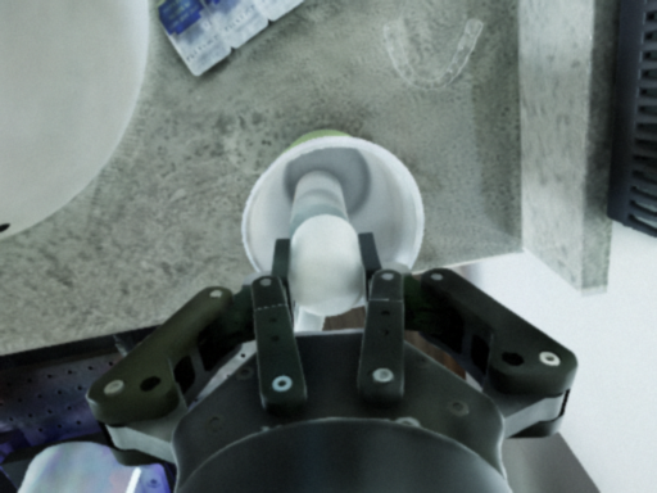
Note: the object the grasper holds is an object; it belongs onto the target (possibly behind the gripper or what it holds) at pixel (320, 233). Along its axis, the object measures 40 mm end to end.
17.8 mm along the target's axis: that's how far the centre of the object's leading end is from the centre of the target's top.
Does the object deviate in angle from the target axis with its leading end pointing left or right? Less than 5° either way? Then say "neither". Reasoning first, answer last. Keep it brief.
Leading end at [324, 245]
30 mm back along its center line: [327, 274]
If it were straight, that would be at [326, 271]
The difference has a component of 0.1 px right
At about 2.2 px/mm, that's 0.1 / 2.2 = 0.0 mm
Its back end leans asin(0.0 / 30) = 0° that way
=> neither
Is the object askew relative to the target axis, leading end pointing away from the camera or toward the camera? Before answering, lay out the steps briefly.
If it were straight, the object would be seen about 23° from end-on
It's seen about 26° from end-on
Its back end leans 26 - 23 = 3° away from the camera, so its leading end points toward the camera
=> Toward
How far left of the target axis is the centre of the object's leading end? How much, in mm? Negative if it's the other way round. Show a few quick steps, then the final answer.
Leading end at [324, 245], target at [320, 233]
Gap along the axis ≈ 17.8 mm
Pushed straight on, it lands at [323, 232]
Its miss has a component of 3.7 px right
Scale that way ≈ 1.78 px/mm
Offset = 3.7 / 1.78 = 2.1 mm
=> -2.1
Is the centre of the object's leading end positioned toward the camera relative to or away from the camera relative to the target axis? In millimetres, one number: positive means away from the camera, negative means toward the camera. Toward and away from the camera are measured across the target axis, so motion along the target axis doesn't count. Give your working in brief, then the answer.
Leading end at [324, 245], target at [320, 233]
Gap along the axis ≈ 17.8 mm
Pushed straight on, it lands at [323, 232]
Its miss has a component of 0.8 px toward the camera
Scale that way ≈ 1.66 px/mm
Offset = 0.8 / 1.66 = 0.5 mm
=> -0.5
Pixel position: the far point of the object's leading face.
[326, 274]
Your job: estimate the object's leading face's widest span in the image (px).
66 px
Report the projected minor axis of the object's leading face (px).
59 px
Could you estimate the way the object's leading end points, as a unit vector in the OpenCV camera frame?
[-0.04, -0.45, 0.89]
